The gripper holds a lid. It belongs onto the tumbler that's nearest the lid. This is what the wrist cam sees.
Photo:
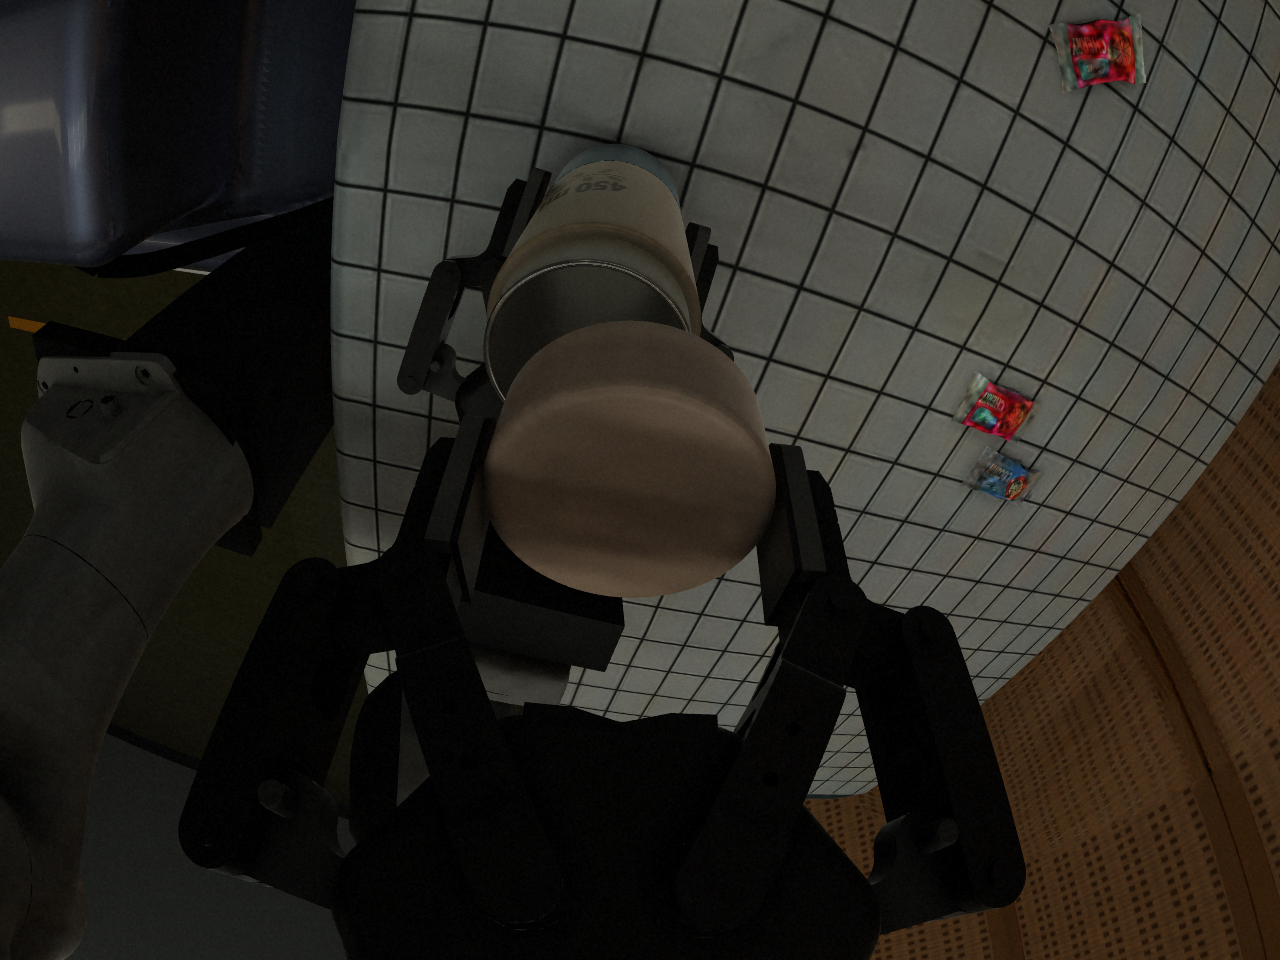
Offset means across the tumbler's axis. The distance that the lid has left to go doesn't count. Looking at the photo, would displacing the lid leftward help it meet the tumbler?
Yes
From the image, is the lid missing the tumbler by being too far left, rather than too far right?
No
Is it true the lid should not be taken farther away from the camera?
Yes
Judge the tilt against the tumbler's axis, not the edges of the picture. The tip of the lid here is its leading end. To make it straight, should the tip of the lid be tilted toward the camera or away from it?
The tip should be tilted 2° away from the camera.
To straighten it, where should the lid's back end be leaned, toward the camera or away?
It should be leaned toward the camera.
